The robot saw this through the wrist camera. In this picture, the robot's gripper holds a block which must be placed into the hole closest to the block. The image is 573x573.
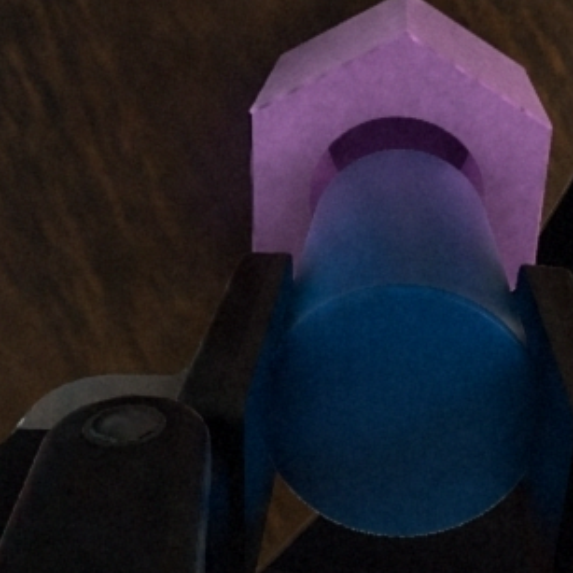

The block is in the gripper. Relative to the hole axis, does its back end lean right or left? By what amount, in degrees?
0°
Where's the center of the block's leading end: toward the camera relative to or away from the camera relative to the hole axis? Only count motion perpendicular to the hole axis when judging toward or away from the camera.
away
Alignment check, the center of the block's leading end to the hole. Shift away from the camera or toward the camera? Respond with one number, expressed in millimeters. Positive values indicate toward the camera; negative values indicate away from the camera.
3.8
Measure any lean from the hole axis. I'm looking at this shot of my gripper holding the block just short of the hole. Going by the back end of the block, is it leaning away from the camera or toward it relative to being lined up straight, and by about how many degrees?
Toward the camera, 6°
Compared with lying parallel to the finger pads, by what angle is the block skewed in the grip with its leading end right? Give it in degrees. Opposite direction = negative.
0
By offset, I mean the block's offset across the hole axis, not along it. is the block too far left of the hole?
no
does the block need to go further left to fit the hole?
yes
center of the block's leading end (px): (400, 234)
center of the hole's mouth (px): (397, 201)
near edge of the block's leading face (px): (402, 148)
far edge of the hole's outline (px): (395, 279)
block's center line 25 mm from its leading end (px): (400, 291)
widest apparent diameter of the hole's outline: 176 px
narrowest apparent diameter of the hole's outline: 162 px
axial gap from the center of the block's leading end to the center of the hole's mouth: 4.8 mm
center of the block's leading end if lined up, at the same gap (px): (396, 212)
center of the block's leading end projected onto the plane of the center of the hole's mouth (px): (400, 222)
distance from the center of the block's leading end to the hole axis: 3.9 mm
